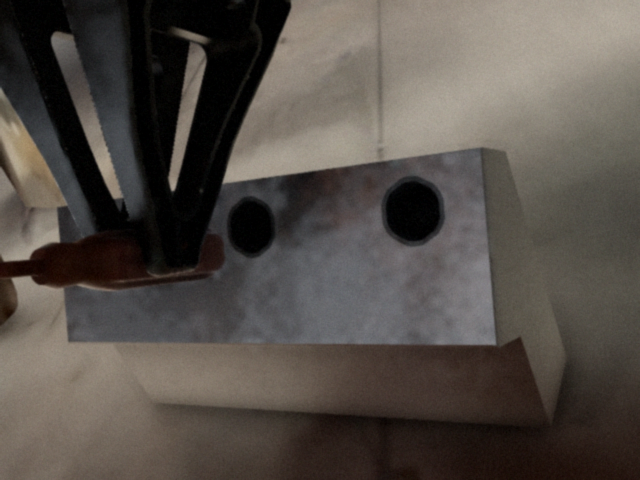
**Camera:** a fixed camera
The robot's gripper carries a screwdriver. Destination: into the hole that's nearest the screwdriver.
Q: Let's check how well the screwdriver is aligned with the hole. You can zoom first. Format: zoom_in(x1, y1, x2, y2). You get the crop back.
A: zoom_in(20, 120, 290, 390)
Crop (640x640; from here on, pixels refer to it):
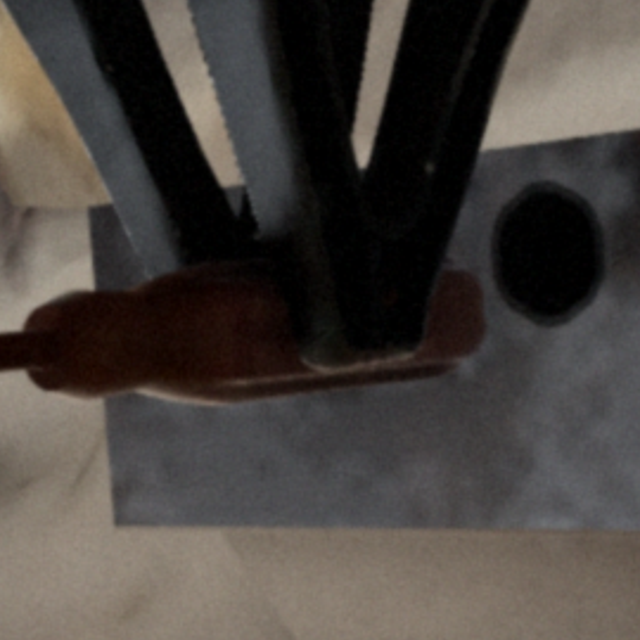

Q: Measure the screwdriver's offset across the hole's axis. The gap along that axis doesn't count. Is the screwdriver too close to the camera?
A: No.

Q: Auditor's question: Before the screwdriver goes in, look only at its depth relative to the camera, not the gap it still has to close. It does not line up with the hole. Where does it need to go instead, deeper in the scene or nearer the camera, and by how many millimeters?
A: Nearer the camera, 3.6 mm
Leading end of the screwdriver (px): (450, 312)
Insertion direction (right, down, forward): [0.53, -0.04, 0.85]
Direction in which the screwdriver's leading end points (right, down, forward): [0.51, -0.04, 0.86]
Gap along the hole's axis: 14.2 mm
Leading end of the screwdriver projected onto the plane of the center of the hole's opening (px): (526, 305)
